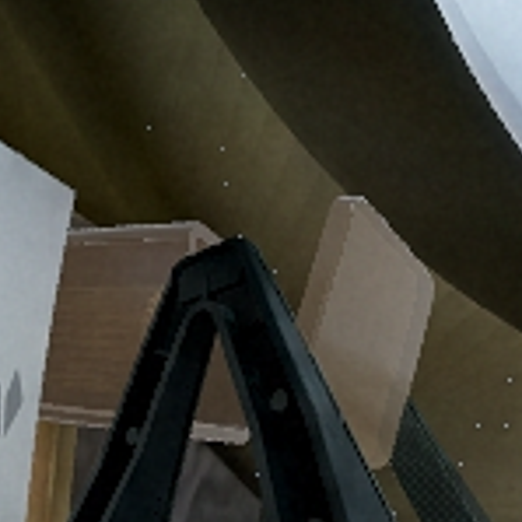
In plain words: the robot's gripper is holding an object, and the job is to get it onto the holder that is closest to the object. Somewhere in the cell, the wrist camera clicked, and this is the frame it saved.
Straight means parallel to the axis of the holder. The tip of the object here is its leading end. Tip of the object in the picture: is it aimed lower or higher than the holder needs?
higher

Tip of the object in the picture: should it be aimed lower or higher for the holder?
lower

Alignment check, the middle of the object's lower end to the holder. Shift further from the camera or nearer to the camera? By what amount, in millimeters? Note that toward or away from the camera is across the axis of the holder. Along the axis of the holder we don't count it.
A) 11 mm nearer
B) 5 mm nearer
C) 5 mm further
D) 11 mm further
D

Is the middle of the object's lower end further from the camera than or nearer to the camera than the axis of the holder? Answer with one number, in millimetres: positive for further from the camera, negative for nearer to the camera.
-11

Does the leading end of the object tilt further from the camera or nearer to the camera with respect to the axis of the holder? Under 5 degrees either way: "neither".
Further

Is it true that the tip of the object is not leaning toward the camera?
Yes

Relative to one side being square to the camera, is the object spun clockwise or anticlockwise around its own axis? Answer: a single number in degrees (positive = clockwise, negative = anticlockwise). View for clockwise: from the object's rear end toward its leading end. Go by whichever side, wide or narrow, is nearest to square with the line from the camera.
11
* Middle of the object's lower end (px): x=356, y=344
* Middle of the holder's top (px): x=224, y=343
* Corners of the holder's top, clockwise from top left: x=192, y=213, x=268, y=278, x=250, y=446, x=163, y=433
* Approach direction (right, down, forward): [-0.95, -0.03, 0.31]
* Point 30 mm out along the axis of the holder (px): x=372, y=348
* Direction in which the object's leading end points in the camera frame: [-0.83, -0.16, 0.53]
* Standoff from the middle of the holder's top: 29 mm
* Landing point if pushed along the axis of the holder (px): x=199, y=339
